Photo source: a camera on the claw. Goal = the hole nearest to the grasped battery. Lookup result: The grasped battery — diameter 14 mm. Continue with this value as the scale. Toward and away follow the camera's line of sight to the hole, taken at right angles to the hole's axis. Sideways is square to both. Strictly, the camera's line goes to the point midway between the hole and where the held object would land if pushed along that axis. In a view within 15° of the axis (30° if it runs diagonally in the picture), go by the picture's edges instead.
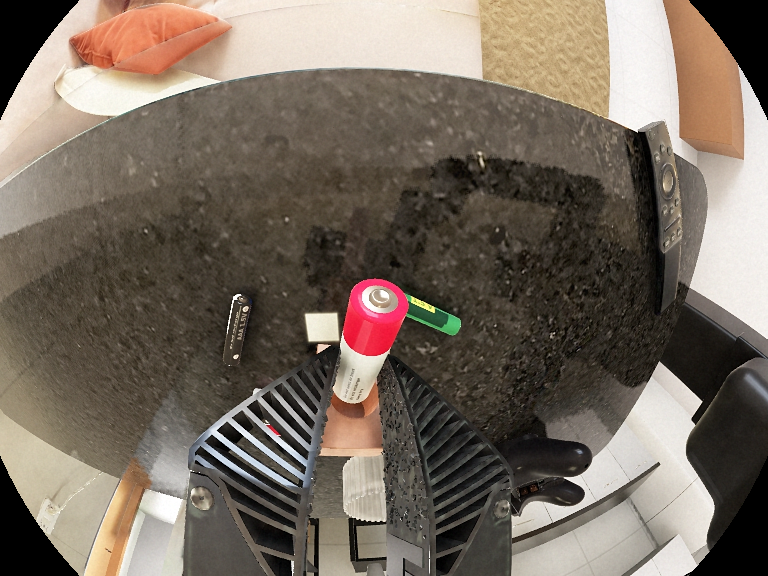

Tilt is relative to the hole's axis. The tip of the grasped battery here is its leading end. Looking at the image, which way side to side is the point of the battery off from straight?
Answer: Right
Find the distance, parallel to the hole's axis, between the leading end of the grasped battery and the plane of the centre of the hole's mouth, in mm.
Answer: 4.3 mm
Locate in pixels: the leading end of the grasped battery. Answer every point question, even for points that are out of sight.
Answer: x=351, y=386
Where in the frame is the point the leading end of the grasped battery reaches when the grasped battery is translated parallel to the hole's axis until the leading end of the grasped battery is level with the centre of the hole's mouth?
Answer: x=349, y=389
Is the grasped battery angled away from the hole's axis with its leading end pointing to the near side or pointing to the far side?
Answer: near side
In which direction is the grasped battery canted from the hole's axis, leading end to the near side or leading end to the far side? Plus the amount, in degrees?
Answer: near side, 5°
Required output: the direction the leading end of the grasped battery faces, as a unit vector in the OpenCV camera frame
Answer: [-0.22, 0.69, 0.69]
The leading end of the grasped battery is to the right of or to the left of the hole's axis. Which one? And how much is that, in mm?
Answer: left, 2.3 mm
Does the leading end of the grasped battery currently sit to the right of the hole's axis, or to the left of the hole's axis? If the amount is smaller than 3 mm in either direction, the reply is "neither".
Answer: neither
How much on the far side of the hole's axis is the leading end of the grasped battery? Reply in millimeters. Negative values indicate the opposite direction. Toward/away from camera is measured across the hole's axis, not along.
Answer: 0.6
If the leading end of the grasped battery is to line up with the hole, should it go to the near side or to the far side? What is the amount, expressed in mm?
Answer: near side, 0.6 mm
